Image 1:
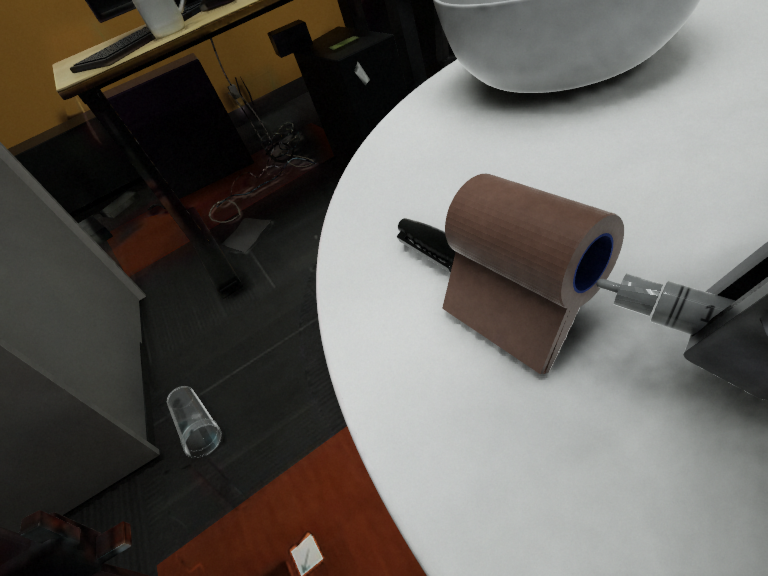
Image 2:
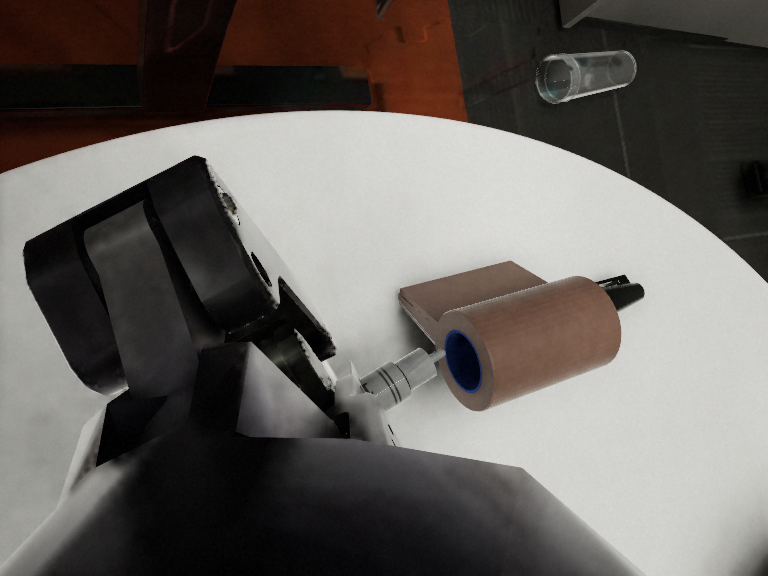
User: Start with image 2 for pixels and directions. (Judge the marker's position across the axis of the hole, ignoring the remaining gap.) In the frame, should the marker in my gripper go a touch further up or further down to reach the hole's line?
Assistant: down

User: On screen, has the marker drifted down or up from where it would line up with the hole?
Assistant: Up

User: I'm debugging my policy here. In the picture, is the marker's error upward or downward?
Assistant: Upward

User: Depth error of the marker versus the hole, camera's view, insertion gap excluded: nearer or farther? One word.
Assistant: farther

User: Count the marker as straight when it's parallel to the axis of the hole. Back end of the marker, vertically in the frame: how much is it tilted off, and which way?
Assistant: 13°, down

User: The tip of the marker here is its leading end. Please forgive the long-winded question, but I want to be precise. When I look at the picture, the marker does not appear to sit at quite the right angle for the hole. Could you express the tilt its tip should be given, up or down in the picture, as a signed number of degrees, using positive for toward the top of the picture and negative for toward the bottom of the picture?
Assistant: -13°

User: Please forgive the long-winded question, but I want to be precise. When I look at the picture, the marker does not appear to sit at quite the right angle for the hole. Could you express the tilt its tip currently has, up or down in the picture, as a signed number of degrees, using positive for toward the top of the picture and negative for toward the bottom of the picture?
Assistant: +13°

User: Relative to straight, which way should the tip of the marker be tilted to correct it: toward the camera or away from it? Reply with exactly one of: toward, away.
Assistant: away

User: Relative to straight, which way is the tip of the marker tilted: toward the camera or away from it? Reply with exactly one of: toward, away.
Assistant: toward
